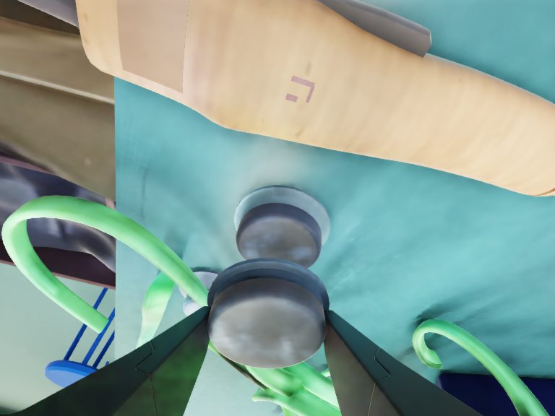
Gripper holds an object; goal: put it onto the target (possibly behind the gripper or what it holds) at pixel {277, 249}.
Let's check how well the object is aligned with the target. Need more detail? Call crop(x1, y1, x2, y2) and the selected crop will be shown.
crop(170, 180, 360, 370)
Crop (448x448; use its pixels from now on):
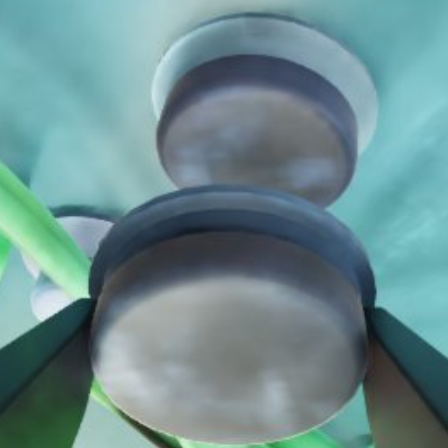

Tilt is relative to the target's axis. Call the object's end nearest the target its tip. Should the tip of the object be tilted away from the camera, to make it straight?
No

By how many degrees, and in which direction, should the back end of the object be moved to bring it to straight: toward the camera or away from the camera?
8°, away from the camera

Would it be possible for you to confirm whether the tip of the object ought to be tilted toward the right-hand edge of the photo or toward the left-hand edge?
It ought to be tilted toward the right-hand edge.

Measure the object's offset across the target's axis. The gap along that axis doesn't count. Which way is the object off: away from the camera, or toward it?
away

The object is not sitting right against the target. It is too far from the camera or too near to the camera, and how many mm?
Too far from the camera, by 4 mm.

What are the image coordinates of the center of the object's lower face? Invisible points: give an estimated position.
(232, 288)

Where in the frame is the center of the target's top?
(253, 164)

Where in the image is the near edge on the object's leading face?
(249, 181)

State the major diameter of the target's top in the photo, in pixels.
199 px

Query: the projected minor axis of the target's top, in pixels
134 px

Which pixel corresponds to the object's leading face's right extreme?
(371, 303)

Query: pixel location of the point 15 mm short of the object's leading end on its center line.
(228, 355)

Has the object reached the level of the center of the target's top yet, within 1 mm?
no

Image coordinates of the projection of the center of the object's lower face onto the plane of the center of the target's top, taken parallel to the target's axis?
(251, 177)

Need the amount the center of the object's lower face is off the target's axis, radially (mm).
4 mm
